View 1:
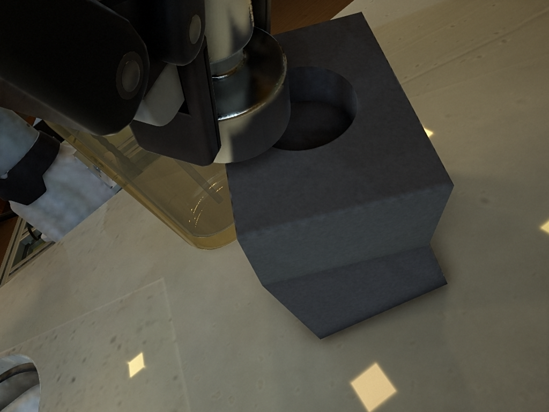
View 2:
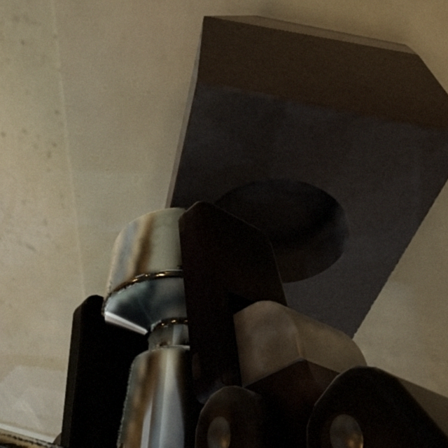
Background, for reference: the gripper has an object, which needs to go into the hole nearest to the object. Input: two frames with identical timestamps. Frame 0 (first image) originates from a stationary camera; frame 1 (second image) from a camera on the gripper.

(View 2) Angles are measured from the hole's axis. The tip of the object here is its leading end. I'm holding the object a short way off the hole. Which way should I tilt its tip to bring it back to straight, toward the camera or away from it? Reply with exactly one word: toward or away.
away
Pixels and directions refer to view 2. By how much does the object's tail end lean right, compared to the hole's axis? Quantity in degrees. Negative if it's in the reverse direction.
2.3
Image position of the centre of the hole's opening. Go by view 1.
(300, 105)
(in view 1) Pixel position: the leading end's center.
(231, 115)
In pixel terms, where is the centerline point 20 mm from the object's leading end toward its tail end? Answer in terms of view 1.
(217, 64)
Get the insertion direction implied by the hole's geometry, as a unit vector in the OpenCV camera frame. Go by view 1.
[0.15, 0.50, 0.85]
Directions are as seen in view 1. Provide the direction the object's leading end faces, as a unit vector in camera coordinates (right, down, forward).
[0.09, 0.47, 0.88]
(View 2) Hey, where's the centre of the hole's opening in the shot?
(274, 235)
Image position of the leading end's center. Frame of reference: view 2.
(185, 256)
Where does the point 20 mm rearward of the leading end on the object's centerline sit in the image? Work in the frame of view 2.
(182, 331)
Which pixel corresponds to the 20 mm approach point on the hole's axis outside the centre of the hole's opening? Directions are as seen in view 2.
(281, 301)
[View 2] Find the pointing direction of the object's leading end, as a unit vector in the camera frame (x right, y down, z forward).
[0.07, -0.58, 0.81]
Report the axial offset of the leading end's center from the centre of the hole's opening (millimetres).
8.0
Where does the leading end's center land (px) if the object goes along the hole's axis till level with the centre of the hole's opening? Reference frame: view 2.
(187, 232)
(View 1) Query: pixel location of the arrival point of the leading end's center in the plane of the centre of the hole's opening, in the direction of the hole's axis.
(237, 133)
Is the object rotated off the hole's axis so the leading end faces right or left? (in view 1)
Left
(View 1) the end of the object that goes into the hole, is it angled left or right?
left
